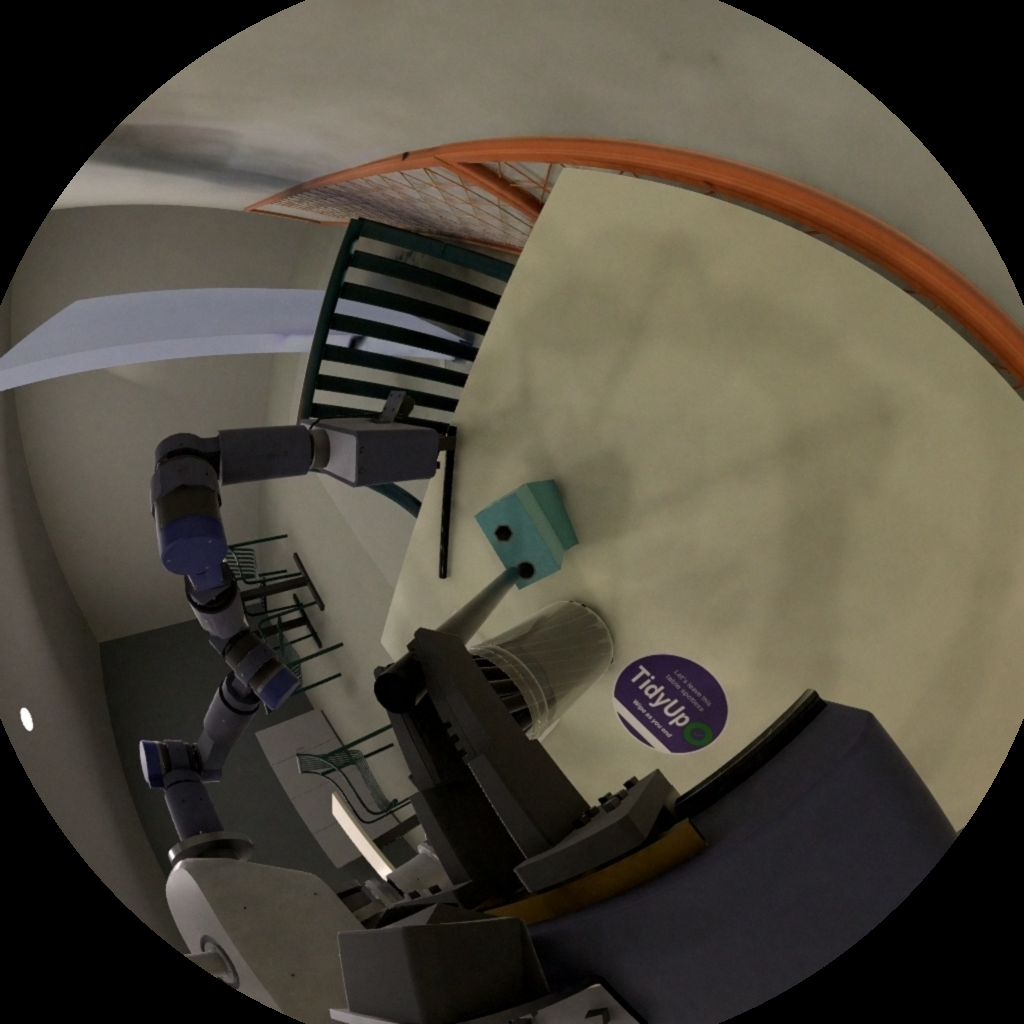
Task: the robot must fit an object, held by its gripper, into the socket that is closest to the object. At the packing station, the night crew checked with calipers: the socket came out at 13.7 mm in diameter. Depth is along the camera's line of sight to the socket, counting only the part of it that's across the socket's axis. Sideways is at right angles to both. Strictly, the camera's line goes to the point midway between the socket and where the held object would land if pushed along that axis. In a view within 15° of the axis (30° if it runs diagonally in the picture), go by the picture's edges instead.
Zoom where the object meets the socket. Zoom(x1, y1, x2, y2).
zoom(480, 520, 580, 620)
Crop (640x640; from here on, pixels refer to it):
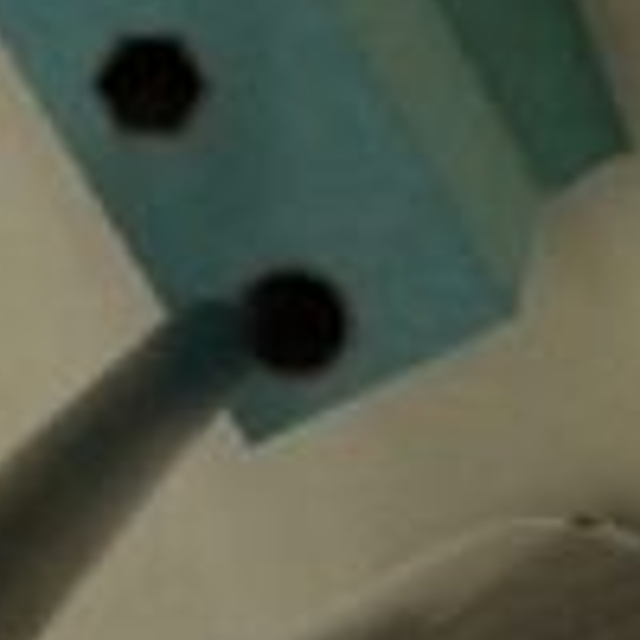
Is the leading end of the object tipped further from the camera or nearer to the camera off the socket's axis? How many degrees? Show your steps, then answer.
Leading end at [207, 347]
50 mm back along its center line: [131, 427]
If it were straight, that would be at [109, 533]
The difference has a component of 99.5 px nearer to the camera
At about 9.17 px/mm, that's 99.5 / 9.17 = 10.9 mm
Its rear end leans asin(10.9 / 50) = 13° that way, so its leading end points further from the camera
Answer: Further, 13°
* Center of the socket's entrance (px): [292, 323]
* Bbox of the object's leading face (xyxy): [159, 298, 256, 396]
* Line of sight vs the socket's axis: 23°
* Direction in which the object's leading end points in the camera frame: [0.15, 0.01, 0.99]
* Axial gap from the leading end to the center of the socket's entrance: 19.4 mm
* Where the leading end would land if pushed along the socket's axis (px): [238, 290]
